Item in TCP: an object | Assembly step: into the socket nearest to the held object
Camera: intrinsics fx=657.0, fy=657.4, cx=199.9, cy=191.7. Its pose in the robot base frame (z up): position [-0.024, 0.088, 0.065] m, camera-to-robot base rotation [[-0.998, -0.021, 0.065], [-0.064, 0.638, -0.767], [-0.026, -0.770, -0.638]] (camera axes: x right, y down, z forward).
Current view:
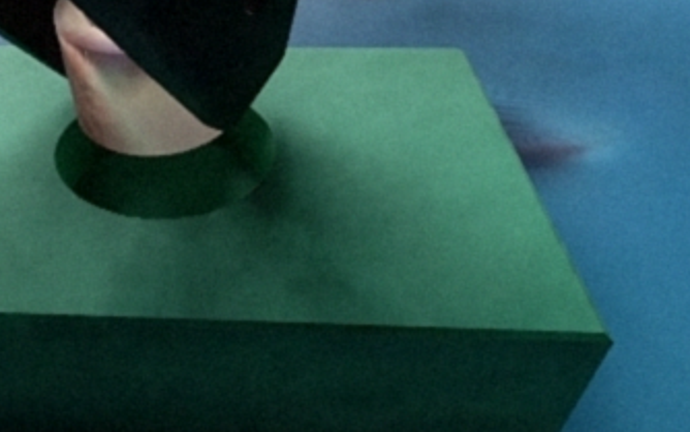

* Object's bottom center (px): [158, 102]
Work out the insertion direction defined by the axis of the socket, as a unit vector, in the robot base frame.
[0.00, 0.00, -1.00]
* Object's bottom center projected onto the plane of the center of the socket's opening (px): [159, 109]
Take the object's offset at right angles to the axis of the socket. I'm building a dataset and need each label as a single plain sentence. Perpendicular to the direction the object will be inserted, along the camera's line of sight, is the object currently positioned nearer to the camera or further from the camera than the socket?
It is positioned further from the camera.
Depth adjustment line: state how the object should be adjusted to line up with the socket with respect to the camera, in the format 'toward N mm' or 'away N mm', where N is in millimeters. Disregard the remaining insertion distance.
toward 8 mm
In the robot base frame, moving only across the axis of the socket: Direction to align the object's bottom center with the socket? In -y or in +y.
+y
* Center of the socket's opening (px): [166, 144]
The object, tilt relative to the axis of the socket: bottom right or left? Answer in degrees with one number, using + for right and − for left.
+4
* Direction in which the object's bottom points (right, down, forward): [0.08, 0.72, 0.69]
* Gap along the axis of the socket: 1 mm
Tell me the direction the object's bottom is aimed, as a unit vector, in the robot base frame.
[-0.05, -0.07, -1.00]
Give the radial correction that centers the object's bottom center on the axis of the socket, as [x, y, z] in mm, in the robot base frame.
[-1.8, 8.0, 0.0]
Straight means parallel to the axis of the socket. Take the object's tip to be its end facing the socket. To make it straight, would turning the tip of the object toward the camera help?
Yes
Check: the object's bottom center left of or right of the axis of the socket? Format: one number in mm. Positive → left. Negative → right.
+1
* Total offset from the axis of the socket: 8 mm
